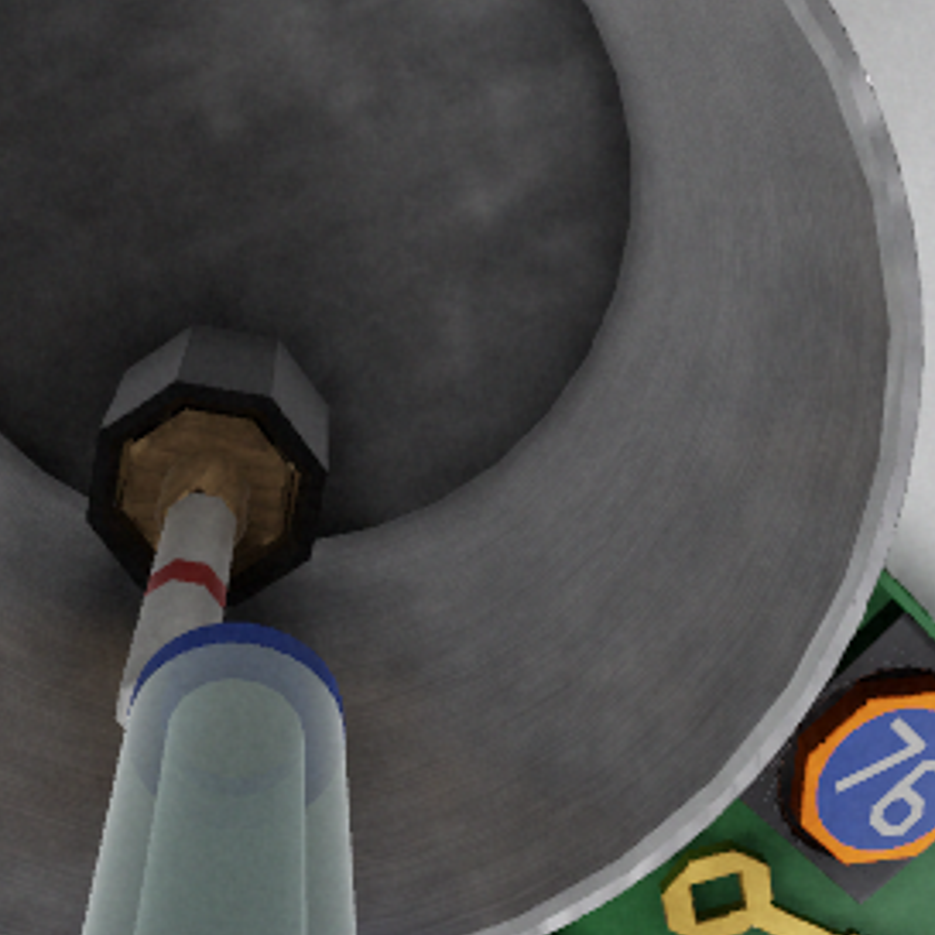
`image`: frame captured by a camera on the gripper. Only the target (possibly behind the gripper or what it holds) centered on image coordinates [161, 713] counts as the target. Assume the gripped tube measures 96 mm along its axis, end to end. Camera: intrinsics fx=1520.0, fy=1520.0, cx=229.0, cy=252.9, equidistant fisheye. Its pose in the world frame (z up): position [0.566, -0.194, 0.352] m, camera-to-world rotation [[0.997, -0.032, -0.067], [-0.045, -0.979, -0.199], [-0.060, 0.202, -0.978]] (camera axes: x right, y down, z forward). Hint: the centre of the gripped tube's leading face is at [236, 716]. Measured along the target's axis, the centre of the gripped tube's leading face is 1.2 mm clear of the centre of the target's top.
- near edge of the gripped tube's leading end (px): [252, 622]
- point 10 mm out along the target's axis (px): [153, 750]
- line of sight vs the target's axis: 30°
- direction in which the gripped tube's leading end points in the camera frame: [0.04, -0.19, 0.98]
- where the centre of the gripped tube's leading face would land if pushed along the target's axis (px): [237, 712]

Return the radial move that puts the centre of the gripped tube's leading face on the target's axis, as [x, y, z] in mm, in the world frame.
[-10.0, -0.1, 0.0]

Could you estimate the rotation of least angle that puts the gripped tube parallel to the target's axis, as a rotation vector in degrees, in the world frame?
[1, -1, 0]

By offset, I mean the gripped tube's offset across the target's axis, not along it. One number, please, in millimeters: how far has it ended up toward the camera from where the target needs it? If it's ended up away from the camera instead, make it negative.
+2.0 mm

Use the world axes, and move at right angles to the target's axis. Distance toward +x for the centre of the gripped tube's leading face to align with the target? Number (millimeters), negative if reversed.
-10.0

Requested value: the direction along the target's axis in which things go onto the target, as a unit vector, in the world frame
[0.00, 0.00, -1.00]
